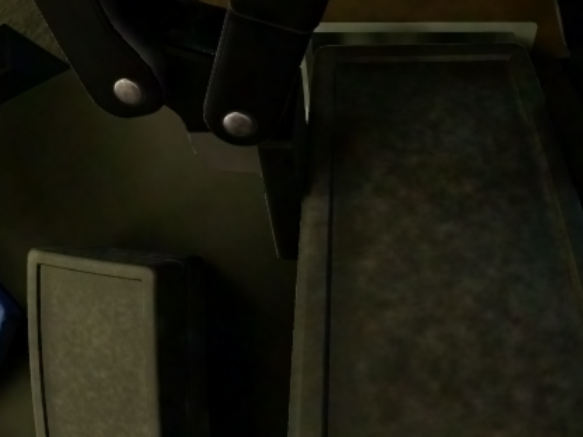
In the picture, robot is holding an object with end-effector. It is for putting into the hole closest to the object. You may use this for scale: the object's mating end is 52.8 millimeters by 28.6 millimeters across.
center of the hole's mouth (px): (408, 75)
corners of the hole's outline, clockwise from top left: (302, 32), (516, 31), (496, 110), (311, 113)
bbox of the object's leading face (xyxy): [316, 39, 522, 119]
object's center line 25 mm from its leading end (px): (428, 159)
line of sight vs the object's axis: 45 degrees
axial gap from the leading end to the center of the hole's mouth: 3.2 mm
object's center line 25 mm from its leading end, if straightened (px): (427, 159)
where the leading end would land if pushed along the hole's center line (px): (417, 73)
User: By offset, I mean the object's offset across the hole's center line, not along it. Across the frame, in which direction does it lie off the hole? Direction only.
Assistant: right
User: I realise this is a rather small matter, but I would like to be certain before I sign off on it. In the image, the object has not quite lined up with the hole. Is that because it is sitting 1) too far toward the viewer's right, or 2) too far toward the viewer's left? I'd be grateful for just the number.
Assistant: 1
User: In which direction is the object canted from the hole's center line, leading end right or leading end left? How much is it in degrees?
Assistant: 1 degree left
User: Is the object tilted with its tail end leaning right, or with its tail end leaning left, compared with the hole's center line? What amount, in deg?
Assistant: 1 degree right
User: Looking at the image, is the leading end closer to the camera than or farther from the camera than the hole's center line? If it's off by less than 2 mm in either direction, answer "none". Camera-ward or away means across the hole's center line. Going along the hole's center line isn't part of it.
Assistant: none
